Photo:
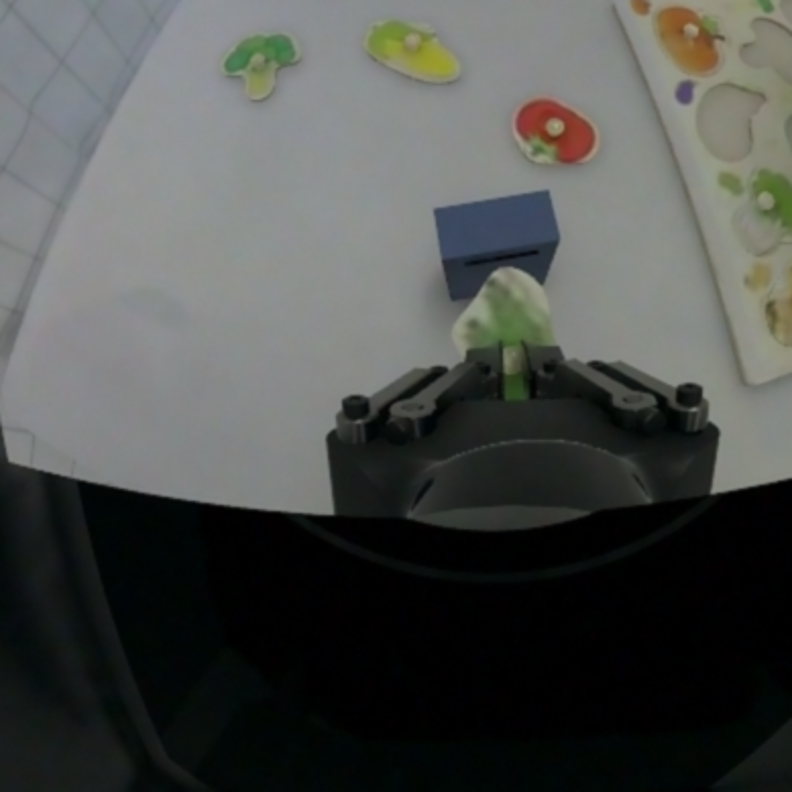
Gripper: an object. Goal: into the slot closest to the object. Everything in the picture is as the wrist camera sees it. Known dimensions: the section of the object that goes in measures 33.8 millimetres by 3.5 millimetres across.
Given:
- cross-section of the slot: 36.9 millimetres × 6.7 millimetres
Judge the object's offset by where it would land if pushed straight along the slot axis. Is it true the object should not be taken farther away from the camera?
No
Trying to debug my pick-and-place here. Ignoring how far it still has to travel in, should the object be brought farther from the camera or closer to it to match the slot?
Farther
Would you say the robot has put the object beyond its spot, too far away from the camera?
No
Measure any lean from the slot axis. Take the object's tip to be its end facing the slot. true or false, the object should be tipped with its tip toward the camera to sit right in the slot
false
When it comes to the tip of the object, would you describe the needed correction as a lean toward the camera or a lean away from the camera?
Away
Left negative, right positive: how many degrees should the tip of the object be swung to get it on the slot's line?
-6°
